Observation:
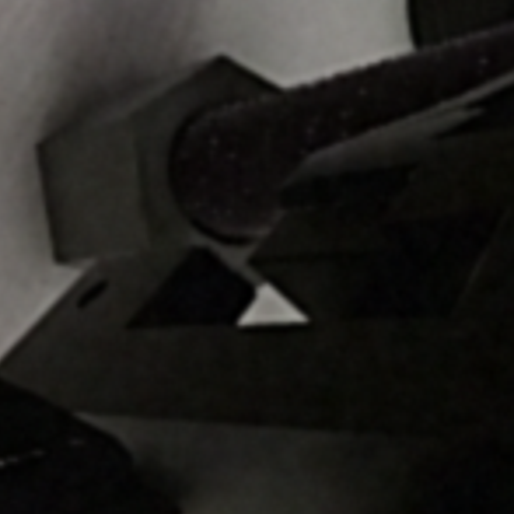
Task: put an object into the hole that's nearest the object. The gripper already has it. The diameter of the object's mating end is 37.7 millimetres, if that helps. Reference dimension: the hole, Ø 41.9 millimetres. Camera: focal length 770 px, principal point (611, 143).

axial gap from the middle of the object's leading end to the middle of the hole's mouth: 2.6 mm
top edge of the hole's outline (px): (225, 96)
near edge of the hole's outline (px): (169, 185)
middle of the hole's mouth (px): (243, 170)
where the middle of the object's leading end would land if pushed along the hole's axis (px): (232, 172)
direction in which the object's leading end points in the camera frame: [-0.85, 0.13, 0.51]
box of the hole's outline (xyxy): [167, 96, 306, 246]
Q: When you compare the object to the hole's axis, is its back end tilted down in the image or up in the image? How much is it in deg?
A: down, 1°
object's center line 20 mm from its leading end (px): (284, 162)
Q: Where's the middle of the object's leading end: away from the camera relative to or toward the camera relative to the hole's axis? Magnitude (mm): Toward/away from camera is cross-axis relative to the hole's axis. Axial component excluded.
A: toward, 3.3 mm
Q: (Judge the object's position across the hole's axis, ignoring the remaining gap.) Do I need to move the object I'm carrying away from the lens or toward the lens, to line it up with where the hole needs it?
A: I need to move it away from the lens.
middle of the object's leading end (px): (238, 171)
